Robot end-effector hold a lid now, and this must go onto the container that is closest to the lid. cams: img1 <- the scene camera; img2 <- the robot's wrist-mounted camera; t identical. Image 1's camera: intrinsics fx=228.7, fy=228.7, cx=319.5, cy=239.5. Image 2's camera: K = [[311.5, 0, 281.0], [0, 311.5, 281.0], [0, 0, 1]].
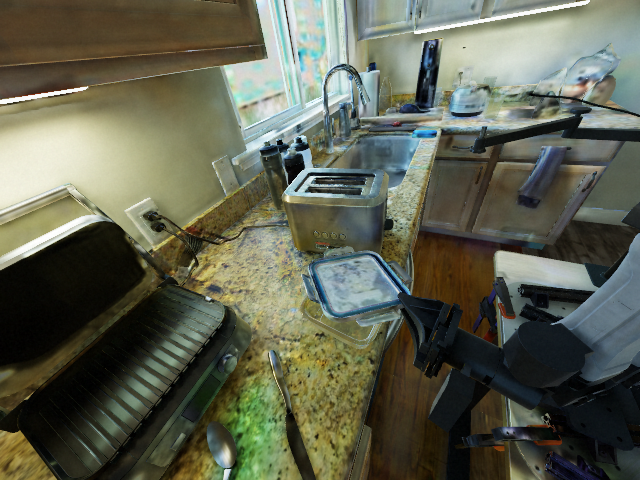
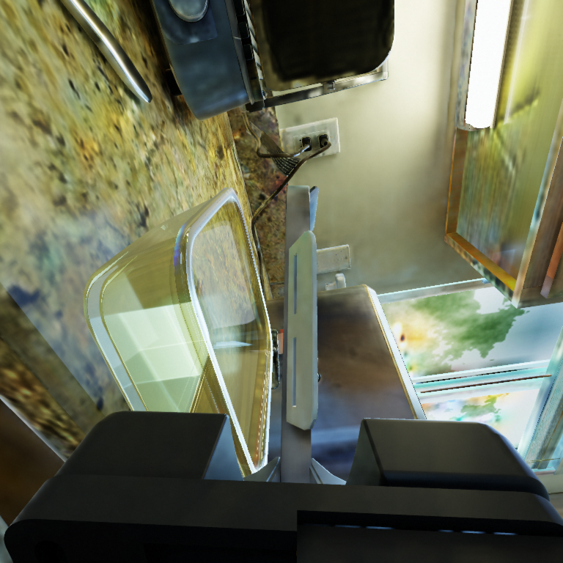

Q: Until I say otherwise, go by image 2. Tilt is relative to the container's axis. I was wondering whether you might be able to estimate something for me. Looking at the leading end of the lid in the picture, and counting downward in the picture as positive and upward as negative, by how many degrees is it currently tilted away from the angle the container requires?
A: -10°
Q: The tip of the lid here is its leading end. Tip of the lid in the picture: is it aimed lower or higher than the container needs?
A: higher
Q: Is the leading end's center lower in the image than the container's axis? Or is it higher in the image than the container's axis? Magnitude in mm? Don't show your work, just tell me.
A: Lower, 25 mm
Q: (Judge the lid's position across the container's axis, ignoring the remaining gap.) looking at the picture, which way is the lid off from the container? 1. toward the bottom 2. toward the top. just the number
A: 1
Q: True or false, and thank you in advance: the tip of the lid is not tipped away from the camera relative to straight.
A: True
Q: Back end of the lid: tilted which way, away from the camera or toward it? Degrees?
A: Away from the camera, 4°
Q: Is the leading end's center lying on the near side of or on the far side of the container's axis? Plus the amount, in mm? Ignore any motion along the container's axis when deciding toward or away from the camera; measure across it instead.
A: Hard to tell from this view: probably between 4 mm to the far side and 14 mm to the far side. A closer look or another angle would help.
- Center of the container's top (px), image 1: (347, 297)
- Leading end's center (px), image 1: (355, 282)
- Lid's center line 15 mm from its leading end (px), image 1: (355, 277)
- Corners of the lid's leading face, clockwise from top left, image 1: (305, 264), (373, 252), (416, 305), (328, 326)
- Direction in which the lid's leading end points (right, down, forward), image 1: [0.01, 0.84, 0.54]
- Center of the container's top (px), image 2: (247, 315)
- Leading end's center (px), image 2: (288, 345)
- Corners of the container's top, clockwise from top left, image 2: (235, 180), (273, 337), (265, 510), (170, 249)
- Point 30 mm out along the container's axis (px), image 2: (290, 308)
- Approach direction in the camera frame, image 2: [-0.98, 0.16, 0.09]
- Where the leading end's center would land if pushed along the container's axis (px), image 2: (255, 349)
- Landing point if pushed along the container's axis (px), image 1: (355, 289)
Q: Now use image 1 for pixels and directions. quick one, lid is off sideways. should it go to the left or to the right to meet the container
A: to the left
